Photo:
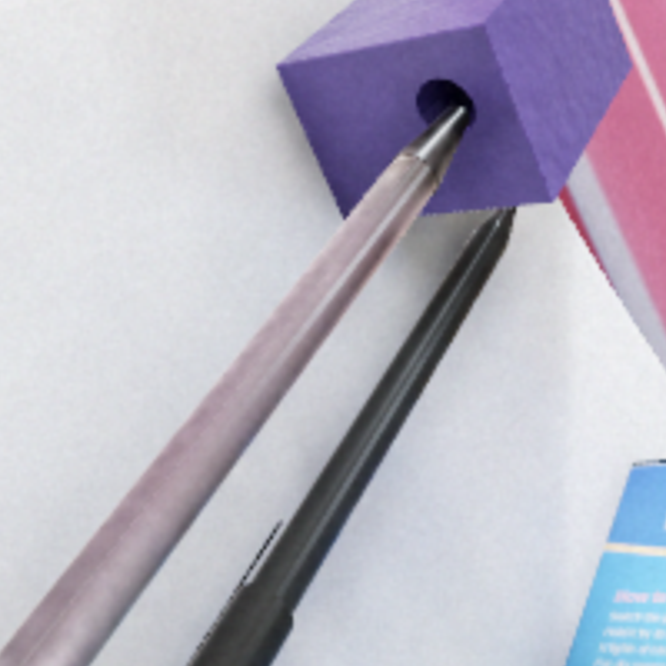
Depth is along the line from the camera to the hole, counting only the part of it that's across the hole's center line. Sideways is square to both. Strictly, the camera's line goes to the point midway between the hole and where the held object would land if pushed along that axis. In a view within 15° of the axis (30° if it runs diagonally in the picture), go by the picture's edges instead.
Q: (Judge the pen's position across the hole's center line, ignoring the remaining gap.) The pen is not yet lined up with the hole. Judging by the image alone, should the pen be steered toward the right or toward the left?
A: Toward the left

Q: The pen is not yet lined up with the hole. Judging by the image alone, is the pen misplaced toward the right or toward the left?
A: Toward the right

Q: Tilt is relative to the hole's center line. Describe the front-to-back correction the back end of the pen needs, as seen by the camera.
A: Leaning toward the camera

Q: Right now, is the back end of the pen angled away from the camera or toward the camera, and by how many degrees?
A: Away from the camera, 4 degrees

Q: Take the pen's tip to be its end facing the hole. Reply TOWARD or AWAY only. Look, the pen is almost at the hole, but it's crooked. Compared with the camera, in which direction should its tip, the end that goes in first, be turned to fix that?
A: AWAY

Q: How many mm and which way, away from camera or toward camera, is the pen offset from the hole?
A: 2.0 mm toward the camera.

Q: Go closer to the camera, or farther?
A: Farther.

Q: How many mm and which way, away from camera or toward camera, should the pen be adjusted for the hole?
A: 2.0 mm away from the camera.
